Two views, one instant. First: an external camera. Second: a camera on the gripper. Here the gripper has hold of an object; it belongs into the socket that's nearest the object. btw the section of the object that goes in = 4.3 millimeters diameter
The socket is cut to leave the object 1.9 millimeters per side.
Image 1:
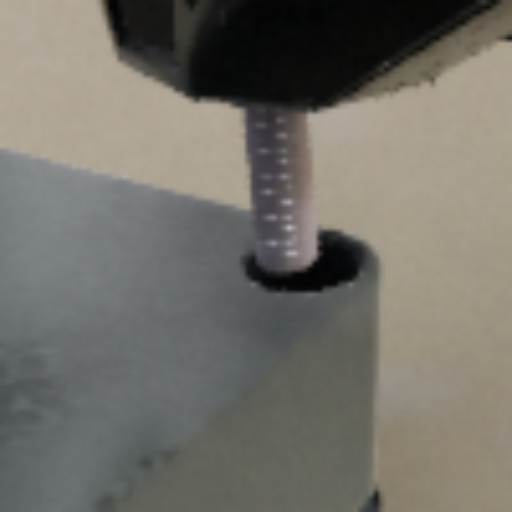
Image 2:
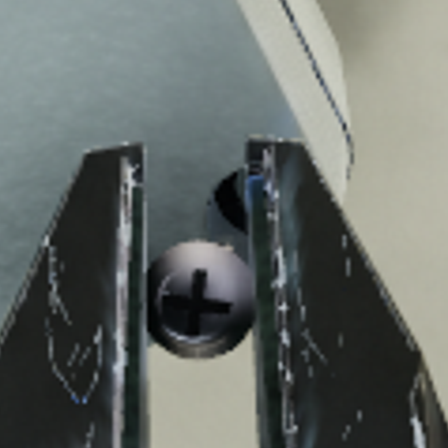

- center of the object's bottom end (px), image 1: [288, 264]
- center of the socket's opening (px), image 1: [302, 260]
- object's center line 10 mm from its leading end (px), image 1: [276, 121]
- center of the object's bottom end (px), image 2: [216, 271]
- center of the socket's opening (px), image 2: [263, 220]
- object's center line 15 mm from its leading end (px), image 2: [204, 290]
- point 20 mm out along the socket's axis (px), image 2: [254, 308]
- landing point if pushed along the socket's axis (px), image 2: [217, 262]
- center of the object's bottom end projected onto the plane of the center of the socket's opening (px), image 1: [287, 293]
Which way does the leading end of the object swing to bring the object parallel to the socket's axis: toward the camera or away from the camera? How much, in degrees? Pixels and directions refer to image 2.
13° toward
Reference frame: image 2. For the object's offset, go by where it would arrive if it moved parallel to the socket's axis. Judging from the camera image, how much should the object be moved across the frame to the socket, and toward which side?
3 mm toward the right
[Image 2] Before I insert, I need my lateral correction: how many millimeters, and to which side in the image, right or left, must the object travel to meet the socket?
3 mm, right
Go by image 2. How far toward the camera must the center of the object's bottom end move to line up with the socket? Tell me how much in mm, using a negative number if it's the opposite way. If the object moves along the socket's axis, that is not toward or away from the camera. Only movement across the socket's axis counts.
4
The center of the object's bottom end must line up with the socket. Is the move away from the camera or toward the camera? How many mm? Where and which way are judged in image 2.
4 mm toward
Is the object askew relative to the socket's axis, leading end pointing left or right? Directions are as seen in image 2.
right
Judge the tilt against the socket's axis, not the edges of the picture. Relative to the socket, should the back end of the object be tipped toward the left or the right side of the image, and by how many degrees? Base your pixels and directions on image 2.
Toward the right side, 2 degrees
